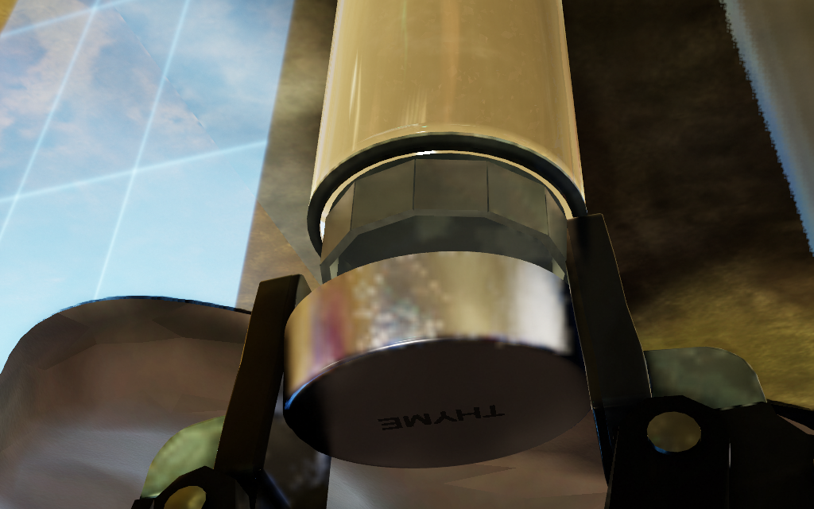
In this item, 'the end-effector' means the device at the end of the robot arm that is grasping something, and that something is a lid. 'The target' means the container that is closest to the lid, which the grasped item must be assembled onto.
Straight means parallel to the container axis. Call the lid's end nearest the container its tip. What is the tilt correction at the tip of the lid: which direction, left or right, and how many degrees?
Right, 6°

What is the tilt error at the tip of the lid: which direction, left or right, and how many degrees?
Left, 6°

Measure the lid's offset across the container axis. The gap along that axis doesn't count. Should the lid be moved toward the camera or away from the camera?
toward the camera

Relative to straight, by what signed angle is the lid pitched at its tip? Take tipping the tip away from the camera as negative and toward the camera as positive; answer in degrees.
+2°

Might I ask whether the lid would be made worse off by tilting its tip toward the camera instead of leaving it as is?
Yes

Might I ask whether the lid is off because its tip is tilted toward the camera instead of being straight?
Yes

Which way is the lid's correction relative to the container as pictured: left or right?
Right

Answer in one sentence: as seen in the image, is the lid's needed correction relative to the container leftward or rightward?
Its needed correction is rightward.
